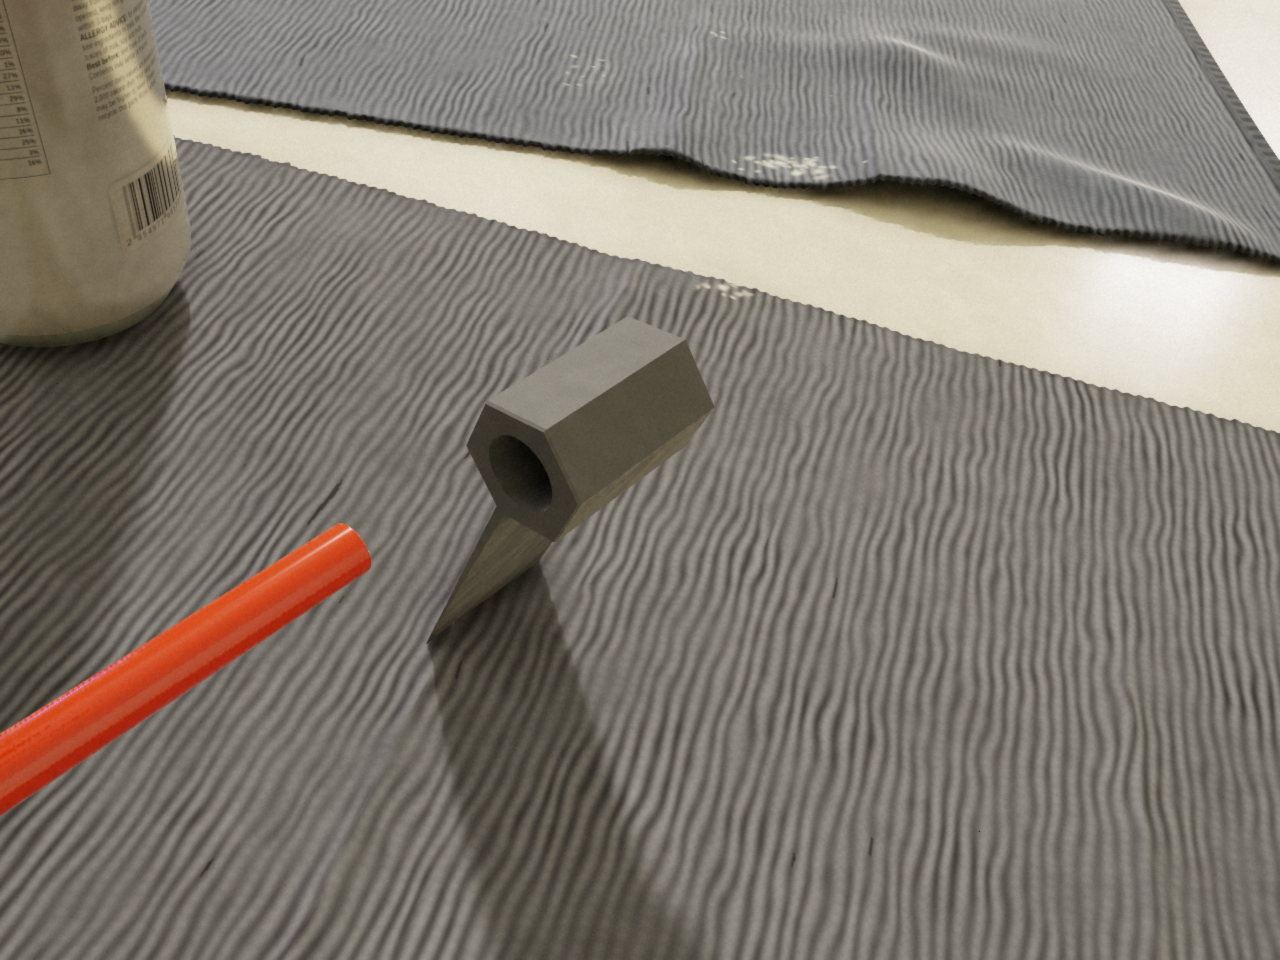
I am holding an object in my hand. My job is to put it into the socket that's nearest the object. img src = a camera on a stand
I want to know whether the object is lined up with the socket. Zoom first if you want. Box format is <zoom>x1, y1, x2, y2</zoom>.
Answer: <zoom>170, 250, 640, 720</zoom>
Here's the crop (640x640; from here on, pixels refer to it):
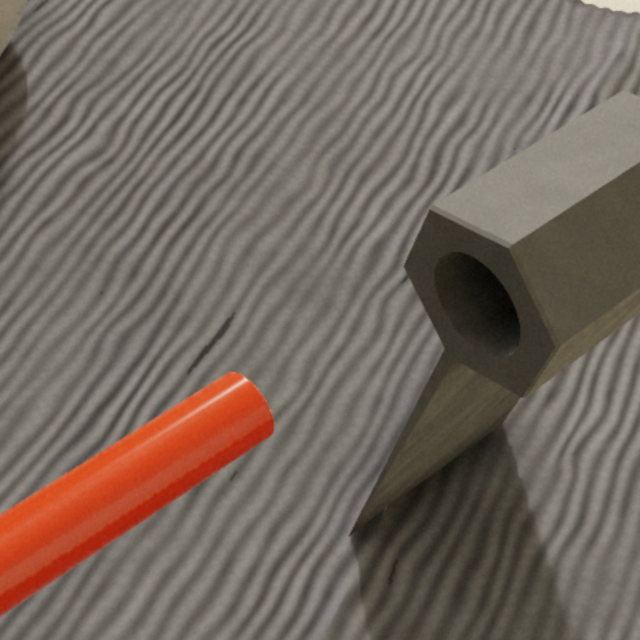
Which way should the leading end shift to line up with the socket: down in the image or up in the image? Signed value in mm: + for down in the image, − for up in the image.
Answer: 4.2
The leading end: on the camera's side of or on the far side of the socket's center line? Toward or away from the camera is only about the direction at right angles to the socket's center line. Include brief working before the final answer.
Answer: Leading end at (249, 404), socket at (476, 305)
Gap along the axis ≈ 26.9 mm
Pushed straight in, it lands at (449, 275)
Its miss has a component of 6.2 px away from the camera
Scale that way ≈ 4.92 px/mm
Offset = 6.2 / 4.92 = 1.3 mm
=> far side
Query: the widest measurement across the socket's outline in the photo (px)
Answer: 120
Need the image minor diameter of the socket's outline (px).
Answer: 63
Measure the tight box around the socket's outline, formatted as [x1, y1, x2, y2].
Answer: [434, 251, 520, 357]
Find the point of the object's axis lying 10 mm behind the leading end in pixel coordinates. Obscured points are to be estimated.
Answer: (164, 459)
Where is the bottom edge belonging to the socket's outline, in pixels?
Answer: (510, 355)
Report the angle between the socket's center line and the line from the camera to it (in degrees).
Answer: 58
